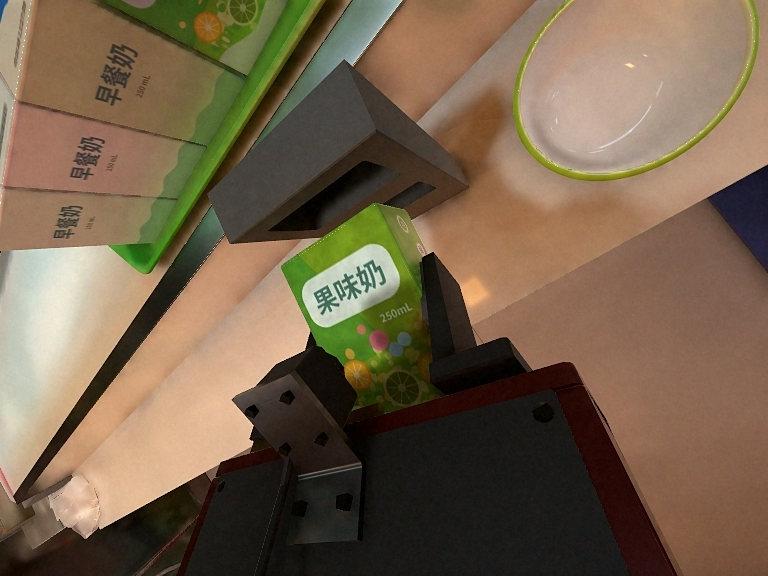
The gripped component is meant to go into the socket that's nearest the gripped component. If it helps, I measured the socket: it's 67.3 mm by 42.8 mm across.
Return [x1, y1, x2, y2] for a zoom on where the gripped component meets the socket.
[190, 140, 530, 480]
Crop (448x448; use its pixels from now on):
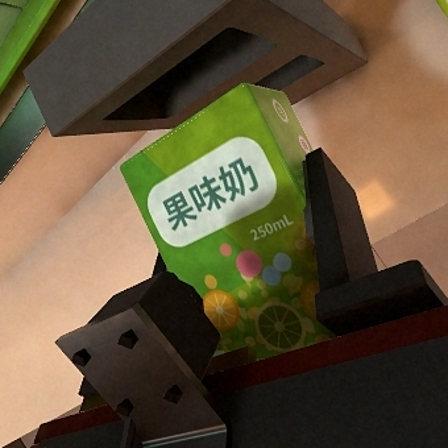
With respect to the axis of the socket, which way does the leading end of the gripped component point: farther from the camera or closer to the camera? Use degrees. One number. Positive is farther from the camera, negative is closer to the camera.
2
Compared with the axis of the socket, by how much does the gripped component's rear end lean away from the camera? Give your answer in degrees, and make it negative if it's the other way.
-2
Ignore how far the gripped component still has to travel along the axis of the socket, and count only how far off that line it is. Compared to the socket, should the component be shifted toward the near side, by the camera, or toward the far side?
Toward the near side, 4 mm.
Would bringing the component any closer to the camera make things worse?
No
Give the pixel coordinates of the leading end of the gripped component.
[202, 126]
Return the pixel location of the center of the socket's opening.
[191, 82]
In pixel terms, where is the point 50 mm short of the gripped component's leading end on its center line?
[255, 234]
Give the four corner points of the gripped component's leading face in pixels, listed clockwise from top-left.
[116, 165], [243, 79], [284, 90], [175, 157]
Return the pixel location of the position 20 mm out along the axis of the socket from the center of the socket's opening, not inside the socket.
[212, 127]
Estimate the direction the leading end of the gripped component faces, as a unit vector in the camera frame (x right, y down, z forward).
[-0.44, -0.90, 0.03]
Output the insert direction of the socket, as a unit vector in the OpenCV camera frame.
[-0.41, -0.91, 0.00]
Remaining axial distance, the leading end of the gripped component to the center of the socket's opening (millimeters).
17 mm
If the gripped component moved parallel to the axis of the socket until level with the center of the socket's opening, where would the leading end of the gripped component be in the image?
[185, 88]
